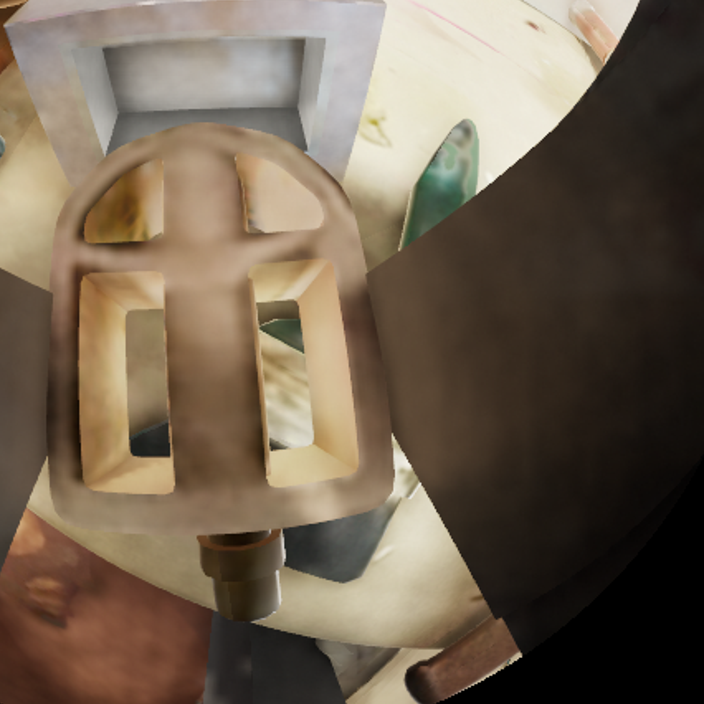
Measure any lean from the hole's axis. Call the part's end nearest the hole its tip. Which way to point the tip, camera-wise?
Away from the camera.
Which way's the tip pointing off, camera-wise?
Toward the camera.
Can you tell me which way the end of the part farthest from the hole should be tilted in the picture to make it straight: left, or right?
Left
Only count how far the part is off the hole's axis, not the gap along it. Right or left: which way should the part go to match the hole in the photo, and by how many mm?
Left, 1.1 mm
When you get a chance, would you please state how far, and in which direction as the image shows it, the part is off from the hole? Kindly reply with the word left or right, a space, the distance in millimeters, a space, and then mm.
right 1.1 mm
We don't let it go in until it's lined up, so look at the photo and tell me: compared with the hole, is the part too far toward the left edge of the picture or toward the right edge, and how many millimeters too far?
Toward the right edge, 1.1 mm
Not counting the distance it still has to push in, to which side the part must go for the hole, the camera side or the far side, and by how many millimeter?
To the camera side, 10.4 mm.
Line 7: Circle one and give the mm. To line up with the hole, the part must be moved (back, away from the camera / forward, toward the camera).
Forward, toward the camera, 10.4 mm
